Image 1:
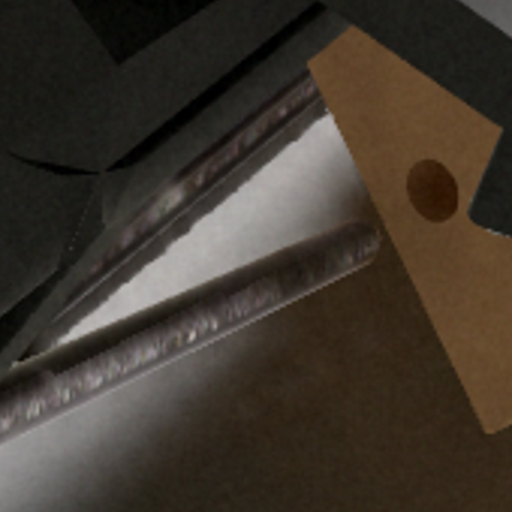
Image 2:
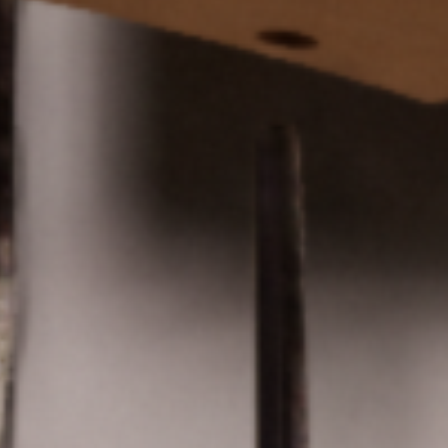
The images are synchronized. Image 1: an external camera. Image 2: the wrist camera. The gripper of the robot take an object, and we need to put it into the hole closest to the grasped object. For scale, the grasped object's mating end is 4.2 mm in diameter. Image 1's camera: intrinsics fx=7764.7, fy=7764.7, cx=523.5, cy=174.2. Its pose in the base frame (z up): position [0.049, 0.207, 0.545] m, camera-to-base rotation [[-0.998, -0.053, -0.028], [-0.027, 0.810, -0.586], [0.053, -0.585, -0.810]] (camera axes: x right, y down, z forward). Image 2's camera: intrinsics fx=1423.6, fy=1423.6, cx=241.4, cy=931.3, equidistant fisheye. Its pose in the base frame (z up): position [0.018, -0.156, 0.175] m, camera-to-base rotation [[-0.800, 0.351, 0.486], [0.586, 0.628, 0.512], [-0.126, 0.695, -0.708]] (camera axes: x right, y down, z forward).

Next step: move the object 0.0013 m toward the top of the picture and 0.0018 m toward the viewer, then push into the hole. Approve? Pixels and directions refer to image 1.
Not yet. Tilt the object's tail end 17° away from the viewer, pivoting on its leading end. Then make that move, and slide it straight in.
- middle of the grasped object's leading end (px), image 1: [366, 238]
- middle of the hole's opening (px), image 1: [432, 190]
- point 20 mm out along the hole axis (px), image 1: [273, 260]
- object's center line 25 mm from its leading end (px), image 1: [235, 299]
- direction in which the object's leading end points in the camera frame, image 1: [0.37, -0.17, 0.91]
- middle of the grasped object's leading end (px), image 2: [276, 125]
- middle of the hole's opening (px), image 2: [286, 39]
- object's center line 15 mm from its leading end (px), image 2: [279, 285]
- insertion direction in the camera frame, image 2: [0.14, -0.93, -0.34]
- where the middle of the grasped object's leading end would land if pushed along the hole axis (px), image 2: [288, 46]
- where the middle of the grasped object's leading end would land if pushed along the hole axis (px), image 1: [423, 213]
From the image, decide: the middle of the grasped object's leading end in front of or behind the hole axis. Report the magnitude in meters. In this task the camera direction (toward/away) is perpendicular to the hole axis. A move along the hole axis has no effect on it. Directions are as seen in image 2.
0.0022 m behind
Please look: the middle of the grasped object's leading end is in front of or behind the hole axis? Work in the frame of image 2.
behind
